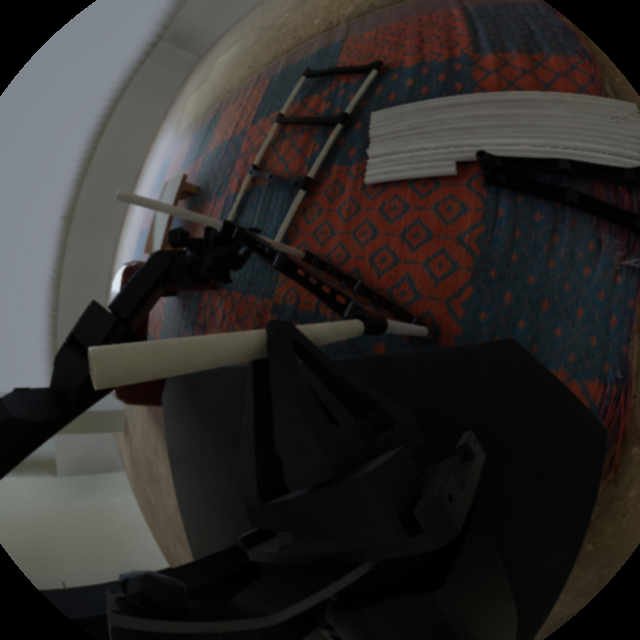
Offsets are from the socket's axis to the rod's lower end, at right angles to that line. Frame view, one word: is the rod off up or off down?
down
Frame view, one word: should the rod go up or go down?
up
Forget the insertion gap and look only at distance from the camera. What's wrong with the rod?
Too close to the camera.
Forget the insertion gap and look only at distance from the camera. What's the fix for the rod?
Move it away from the camera.
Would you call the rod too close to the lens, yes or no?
Yes
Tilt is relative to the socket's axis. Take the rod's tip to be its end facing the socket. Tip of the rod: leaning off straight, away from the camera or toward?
Away
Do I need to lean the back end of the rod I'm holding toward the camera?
No.
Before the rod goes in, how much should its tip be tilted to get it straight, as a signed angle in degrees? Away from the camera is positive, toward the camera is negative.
-6°
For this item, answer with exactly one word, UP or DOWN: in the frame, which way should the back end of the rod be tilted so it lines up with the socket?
UP
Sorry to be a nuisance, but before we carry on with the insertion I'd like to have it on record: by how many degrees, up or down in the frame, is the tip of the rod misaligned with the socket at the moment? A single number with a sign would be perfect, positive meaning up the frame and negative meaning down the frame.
+7°
